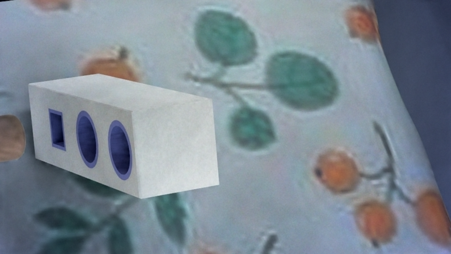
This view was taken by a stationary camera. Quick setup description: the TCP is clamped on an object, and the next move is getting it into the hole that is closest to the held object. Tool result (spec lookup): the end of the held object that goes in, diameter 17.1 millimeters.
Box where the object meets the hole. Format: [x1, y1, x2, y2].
[0, 60, 140, 200]
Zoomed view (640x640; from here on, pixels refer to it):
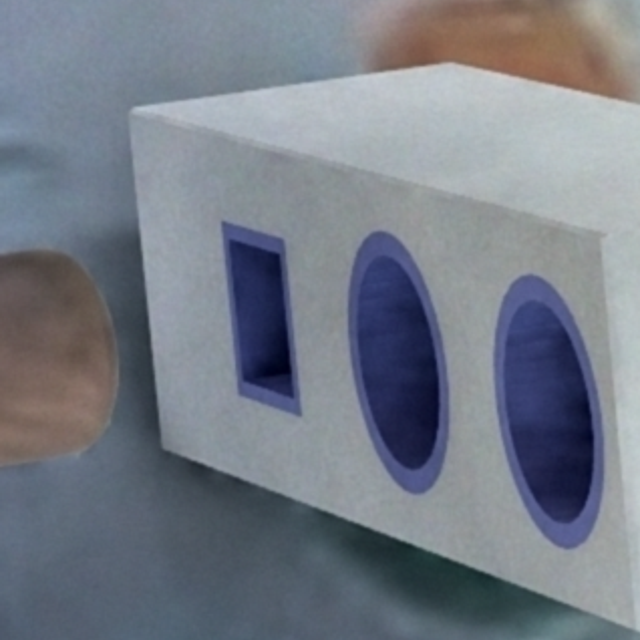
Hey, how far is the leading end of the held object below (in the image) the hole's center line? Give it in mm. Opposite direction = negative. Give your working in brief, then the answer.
Leading end at (105, 343), hole at (397, 362)
Gap along the axis ≈ 24.9 mm
Pushed straight in, it lands at (388, 299)
Its miss has a component of 64.2 px toward the top of the picture
Scale that way ≈ 11.99 px/mm
Offset = 64.2 / 11.99 = 5.4 mm
Final answer: -5.4
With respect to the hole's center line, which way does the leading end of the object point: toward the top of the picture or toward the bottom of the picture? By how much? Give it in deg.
0°
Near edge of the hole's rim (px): (436, 357)
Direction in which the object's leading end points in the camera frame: [0.89, -0.14, 0.43]
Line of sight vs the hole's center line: 70°
